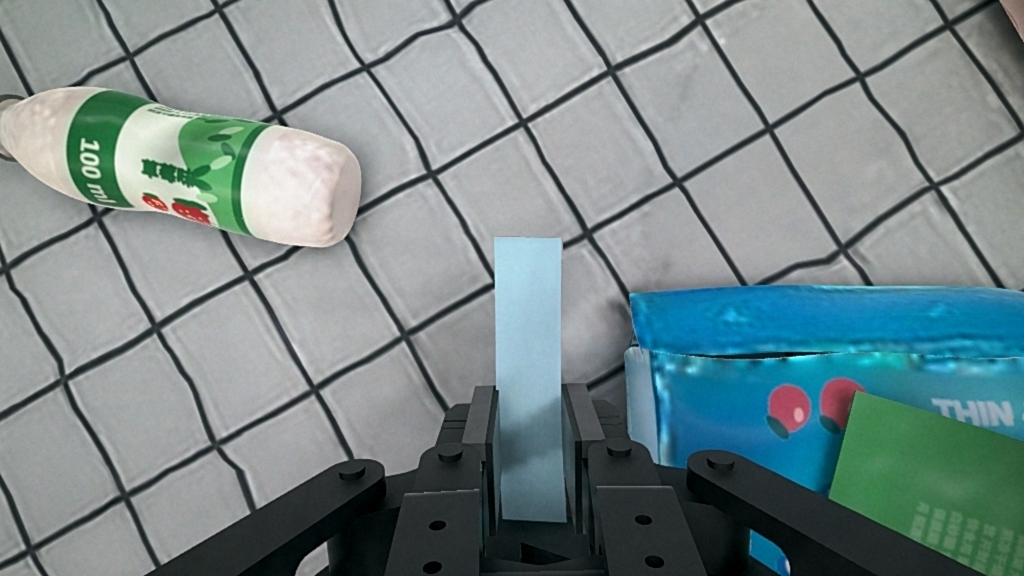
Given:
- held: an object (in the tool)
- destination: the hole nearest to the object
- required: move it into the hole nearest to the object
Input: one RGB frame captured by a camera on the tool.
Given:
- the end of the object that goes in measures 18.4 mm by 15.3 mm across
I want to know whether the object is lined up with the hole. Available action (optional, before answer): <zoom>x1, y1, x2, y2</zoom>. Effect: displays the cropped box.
<zoom>430, 256, 750, 576</zoom>
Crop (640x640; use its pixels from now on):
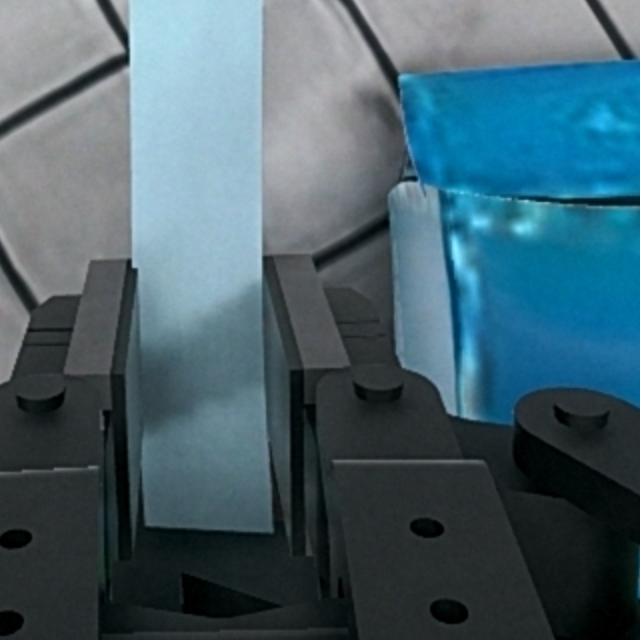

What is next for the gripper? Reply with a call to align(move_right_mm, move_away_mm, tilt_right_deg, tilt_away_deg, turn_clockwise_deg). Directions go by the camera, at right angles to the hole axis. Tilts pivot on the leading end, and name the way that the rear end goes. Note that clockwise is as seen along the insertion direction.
align(0.1, 4.3, -1, 1, -6)

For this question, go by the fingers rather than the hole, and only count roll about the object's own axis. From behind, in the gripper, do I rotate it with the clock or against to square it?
against

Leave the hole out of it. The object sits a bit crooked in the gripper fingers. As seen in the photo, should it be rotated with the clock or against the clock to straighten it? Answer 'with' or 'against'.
against

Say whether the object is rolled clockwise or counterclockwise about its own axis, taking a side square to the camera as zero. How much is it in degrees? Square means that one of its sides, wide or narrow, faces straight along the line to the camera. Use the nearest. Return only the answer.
6 degrees clockwise
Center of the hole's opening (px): [211, 489]
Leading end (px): [210, 496]
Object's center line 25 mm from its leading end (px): [207, 330]
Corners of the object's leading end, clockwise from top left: [155, 464], [276, 470], [271, 532], [139, 525]
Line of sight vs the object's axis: 58 degrees
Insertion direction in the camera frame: [0.04, 0.98, 0.18]
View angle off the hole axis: 59 degrees
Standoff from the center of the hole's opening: 1.4 mm
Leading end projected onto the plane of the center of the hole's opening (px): [211, 505]
